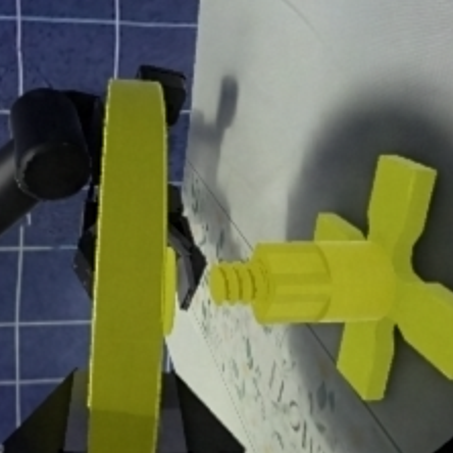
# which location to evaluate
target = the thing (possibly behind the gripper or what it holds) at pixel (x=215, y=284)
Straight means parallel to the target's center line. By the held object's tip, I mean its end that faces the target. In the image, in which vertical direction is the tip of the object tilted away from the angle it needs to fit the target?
Down
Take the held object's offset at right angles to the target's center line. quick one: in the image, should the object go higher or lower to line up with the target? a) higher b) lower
a
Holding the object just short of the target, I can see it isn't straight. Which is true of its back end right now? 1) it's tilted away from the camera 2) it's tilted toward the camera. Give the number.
1
